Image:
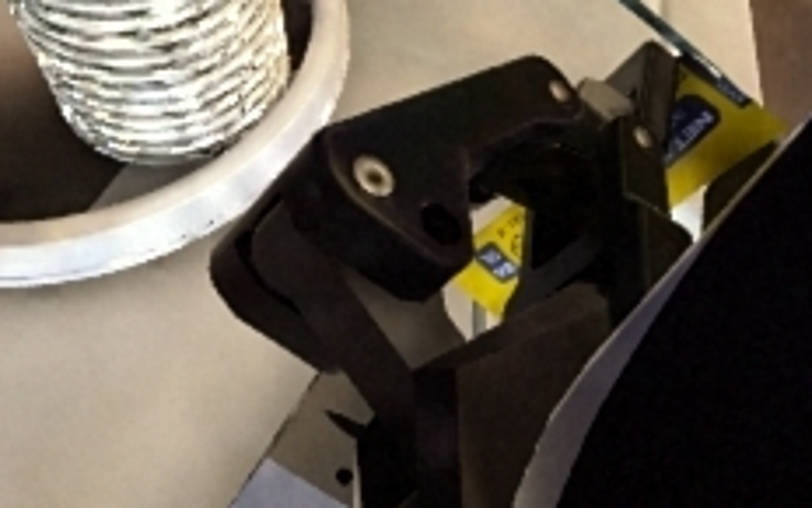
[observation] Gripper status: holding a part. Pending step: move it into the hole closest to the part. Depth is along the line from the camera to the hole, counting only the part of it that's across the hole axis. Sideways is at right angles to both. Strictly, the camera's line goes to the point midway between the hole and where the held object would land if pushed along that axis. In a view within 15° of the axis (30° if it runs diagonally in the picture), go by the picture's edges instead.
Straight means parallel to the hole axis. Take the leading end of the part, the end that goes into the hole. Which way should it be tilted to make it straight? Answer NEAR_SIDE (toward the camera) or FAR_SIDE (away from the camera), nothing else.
NEAR_SIDE
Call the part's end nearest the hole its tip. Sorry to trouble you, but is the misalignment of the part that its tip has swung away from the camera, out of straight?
Yes
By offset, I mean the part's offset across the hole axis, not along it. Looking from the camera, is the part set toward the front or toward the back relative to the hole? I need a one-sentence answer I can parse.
It is set toward the back.
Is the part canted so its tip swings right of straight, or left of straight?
Left
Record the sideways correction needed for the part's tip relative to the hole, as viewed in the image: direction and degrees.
Right, 9°
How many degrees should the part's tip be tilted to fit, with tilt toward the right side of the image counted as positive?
9°
